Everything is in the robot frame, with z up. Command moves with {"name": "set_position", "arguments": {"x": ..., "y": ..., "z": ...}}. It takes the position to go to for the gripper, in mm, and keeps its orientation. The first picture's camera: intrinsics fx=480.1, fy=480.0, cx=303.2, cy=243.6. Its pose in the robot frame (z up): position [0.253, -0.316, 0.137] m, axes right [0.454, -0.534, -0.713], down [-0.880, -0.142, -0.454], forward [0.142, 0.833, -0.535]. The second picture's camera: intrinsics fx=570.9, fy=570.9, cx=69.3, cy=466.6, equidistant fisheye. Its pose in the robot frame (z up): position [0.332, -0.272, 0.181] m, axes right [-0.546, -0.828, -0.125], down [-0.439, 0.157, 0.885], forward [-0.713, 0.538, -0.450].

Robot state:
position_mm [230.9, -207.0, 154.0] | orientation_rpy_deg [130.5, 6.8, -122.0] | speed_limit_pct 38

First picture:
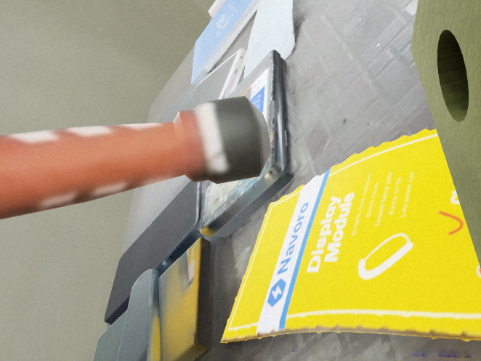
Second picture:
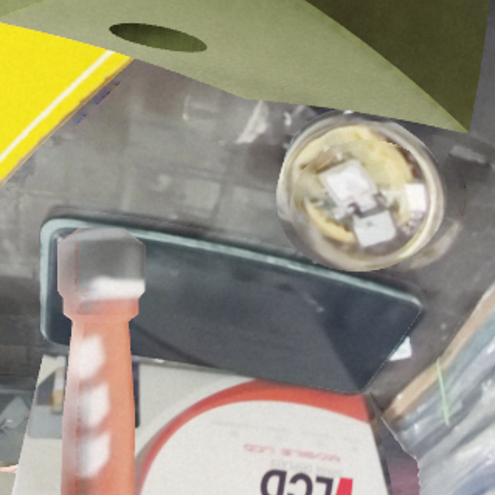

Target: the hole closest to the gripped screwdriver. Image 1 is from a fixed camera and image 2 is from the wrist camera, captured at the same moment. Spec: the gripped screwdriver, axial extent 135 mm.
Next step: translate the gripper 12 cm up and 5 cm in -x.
{"name": "set_position", "arguments": {"x": 180.9, "y": -207.0, "z": 274.0}}
